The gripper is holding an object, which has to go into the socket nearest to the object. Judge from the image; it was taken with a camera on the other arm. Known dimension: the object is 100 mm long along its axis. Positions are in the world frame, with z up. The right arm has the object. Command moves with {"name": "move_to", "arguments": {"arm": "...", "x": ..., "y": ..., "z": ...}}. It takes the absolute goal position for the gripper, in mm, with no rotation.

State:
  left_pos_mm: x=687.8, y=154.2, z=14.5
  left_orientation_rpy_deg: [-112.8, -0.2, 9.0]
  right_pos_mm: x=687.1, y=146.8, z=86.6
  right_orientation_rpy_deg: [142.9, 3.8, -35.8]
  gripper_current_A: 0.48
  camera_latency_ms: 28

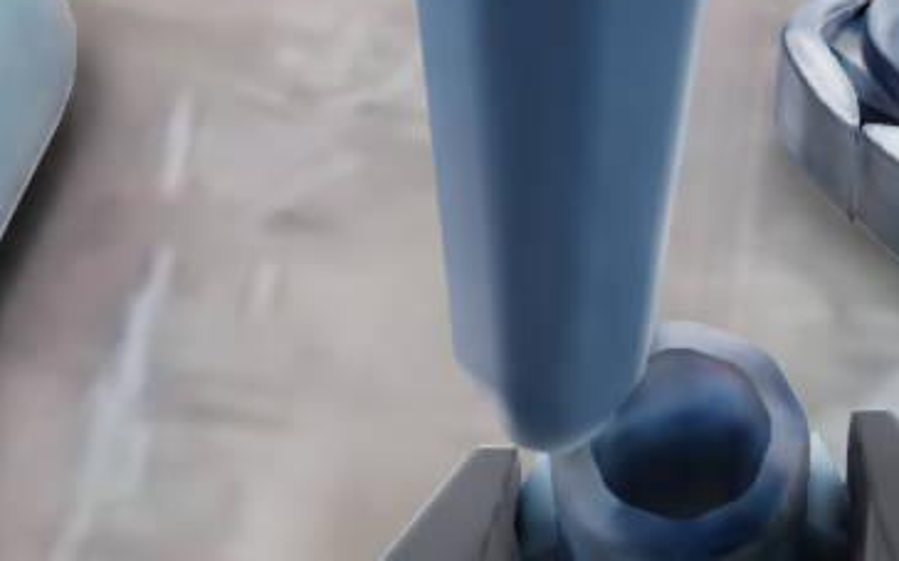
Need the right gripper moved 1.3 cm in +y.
{"name": "move_to", "arguments": {"arm": "right", "x": 687.1, "y": 159.8, "z": 86.6}}

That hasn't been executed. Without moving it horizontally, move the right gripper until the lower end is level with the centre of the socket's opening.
{"name": "move_to", "arguments": {"arm": "right", "x": 687.1, "y": 146.8, "z": 83.0}}
